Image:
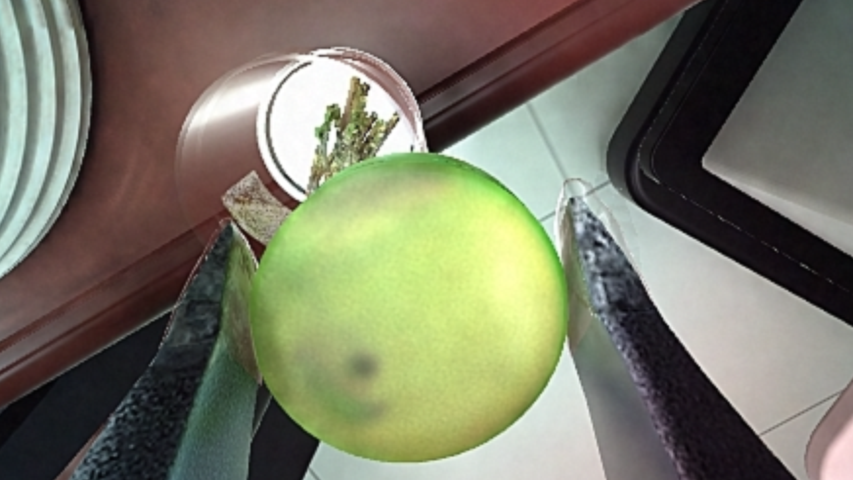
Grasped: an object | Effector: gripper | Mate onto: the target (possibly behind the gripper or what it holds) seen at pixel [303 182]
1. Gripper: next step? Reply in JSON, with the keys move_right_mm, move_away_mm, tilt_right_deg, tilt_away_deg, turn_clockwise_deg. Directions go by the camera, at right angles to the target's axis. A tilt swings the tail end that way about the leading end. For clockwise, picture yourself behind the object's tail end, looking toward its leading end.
{"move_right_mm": -23.2, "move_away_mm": -13.1, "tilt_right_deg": 1, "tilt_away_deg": 4, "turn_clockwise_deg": 0}
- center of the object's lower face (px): (413,290)
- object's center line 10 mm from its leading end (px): (415,308)
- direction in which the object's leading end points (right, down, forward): [-0.12, -0.26, 0.96]
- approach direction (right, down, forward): [-0.12, -0.33, 0.94]
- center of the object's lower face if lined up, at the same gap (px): (294,194)
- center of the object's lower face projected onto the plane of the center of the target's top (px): (412,270)
